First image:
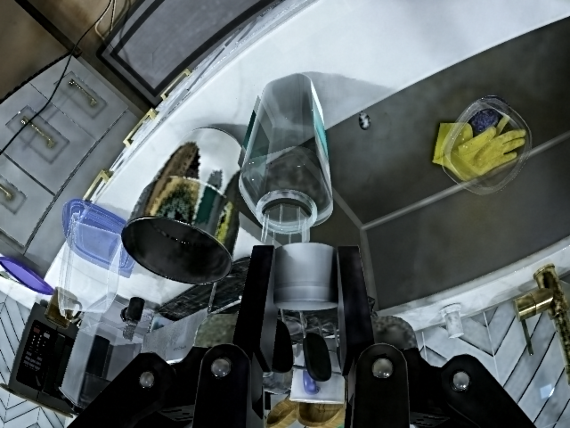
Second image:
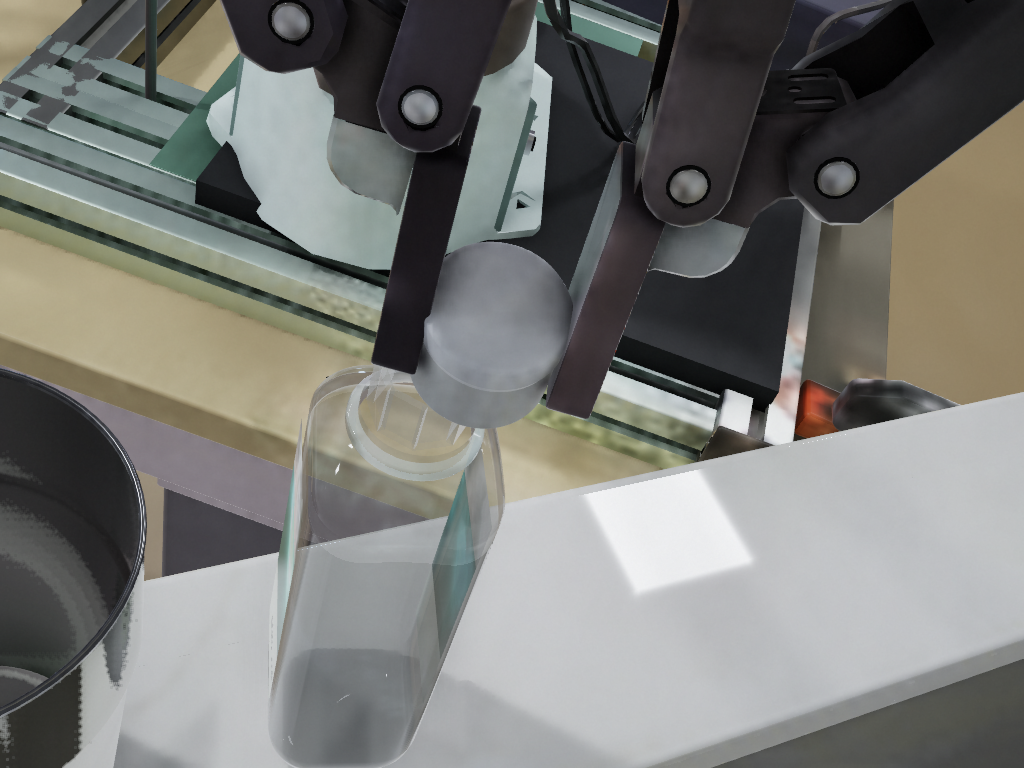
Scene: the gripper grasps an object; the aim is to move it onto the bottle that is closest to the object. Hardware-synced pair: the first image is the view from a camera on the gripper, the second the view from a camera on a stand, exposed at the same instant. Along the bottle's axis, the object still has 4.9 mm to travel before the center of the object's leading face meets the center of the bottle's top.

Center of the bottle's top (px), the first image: x=284, y=241
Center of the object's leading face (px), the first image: x=305, y=253
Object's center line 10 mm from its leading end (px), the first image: x=305, y=281
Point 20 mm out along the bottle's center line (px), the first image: x=282, y=291
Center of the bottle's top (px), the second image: x=430, y=369
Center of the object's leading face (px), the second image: x=478, y=365
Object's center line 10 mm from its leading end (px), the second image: x=489, y=335
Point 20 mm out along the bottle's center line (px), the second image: x=454, y=283
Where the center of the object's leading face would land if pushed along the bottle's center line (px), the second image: x=472, y=384
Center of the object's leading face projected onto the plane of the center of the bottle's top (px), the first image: x=305, y=242
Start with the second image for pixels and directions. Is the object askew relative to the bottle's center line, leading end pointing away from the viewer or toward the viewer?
Away
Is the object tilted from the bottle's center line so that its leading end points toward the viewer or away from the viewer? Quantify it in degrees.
15 degrees away
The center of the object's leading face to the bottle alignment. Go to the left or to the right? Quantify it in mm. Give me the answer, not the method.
7.4 mm left
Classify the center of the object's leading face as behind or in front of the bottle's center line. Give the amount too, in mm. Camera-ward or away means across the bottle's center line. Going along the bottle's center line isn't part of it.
0.5 mm in front
